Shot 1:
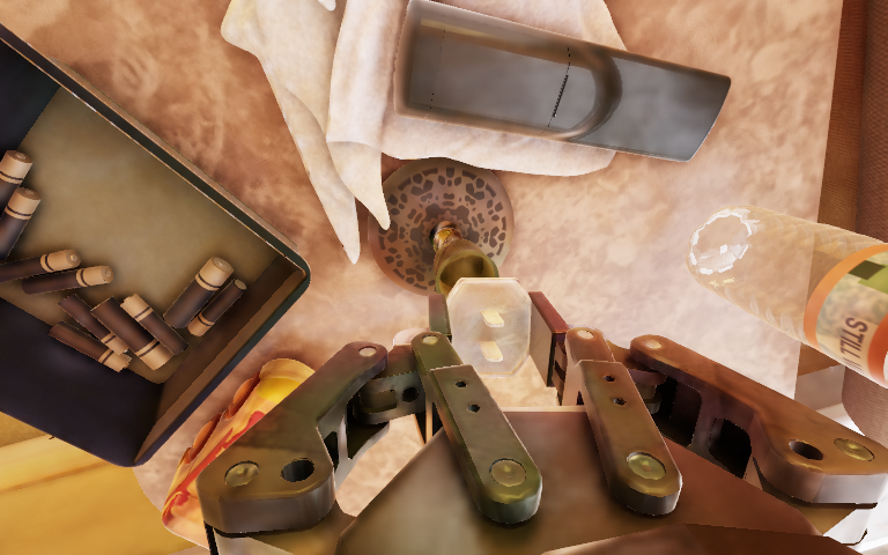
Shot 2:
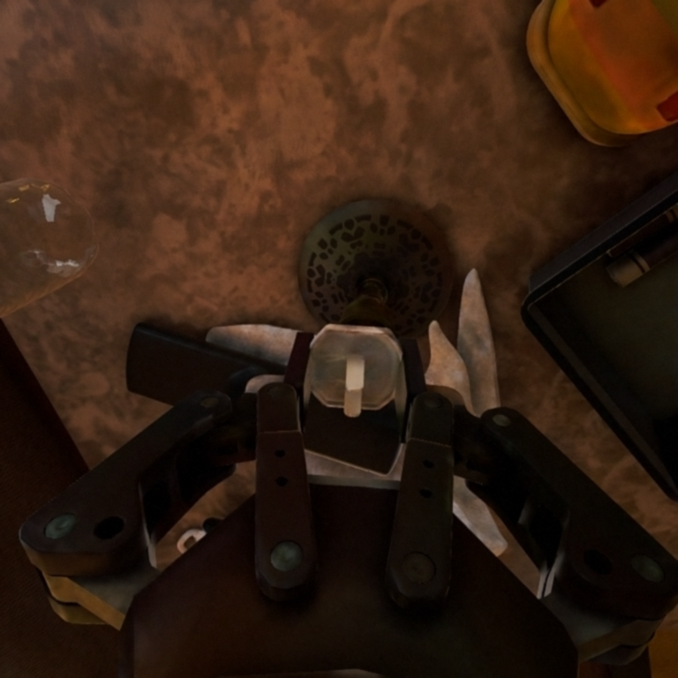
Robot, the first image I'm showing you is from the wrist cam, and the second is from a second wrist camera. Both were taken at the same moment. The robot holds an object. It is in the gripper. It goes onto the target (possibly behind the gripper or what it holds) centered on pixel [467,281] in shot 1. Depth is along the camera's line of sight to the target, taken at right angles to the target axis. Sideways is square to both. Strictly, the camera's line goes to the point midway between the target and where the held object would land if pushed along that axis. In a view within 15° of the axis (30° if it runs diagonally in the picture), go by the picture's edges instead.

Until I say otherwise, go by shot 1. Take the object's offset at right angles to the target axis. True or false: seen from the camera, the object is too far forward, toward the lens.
False
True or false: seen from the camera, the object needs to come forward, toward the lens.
True
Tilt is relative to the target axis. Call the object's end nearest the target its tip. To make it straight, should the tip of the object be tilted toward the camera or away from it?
The tip should be tilted 13° toward the camera.
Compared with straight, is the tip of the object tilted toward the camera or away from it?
The tip is tilted 13° away from the camera.
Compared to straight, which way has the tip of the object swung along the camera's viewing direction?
Away from the camera
